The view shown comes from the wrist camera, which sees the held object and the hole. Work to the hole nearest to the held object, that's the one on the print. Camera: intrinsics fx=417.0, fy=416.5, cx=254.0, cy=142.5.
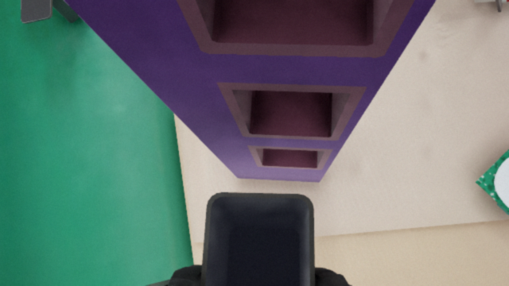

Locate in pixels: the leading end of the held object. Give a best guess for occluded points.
[262, 211]
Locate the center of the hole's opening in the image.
[290, 117]
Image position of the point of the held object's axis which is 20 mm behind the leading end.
[261, 276]
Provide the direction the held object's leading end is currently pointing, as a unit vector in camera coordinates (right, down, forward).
[0.03, -0.93, 0.36]
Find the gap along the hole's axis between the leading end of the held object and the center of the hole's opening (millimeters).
29.8 mm
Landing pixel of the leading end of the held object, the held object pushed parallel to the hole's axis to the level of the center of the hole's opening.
[267, 123]
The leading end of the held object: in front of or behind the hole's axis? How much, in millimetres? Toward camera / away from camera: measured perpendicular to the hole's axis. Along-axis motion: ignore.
behind, 8.1 mm
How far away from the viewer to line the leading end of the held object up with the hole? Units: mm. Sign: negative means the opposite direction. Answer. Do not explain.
-8.1
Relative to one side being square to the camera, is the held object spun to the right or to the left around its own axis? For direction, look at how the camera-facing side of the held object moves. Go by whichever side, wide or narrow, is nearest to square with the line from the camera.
left
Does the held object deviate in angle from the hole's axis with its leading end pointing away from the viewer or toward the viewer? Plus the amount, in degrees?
away, 9.5°
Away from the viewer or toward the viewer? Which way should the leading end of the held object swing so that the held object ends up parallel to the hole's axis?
toward
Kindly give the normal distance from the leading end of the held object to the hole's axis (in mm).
10.8 mm
